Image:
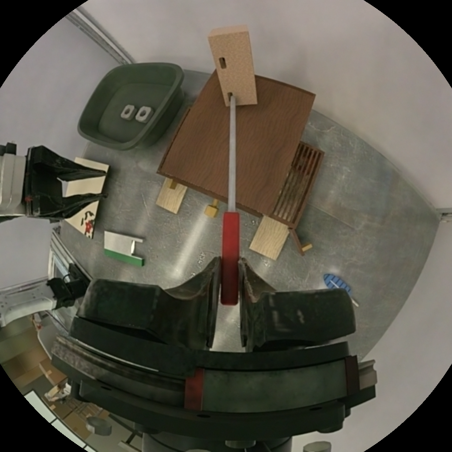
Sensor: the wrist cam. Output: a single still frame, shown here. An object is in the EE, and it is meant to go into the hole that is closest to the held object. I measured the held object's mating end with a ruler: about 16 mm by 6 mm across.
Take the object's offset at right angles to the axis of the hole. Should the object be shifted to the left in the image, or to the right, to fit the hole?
It should be shifted to the left.
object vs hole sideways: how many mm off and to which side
3.5 mm, right
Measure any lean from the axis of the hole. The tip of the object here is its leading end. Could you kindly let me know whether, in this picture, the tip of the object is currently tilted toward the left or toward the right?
The tip is tilted toward the left.
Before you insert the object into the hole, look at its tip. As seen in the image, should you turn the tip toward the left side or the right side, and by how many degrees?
The right side, 2 degrees
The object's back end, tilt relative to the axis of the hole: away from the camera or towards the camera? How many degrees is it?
away, 2°
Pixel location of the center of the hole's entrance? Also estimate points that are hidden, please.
[230, 97]
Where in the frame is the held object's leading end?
[233, 100]
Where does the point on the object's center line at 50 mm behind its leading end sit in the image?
[232, 122]
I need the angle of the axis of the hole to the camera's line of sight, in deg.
32°
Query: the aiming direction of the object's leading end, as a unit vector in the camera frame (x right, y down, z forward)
[0.03, -0.96, 0.27]
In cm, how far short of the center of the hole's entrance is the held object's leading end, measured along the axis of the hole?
Hard to tell at this size: about 0.00 to 1.70 cm. A closer look would settle it.
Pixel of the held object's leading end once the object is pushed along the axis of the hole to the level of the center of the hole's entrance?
[233, 98]
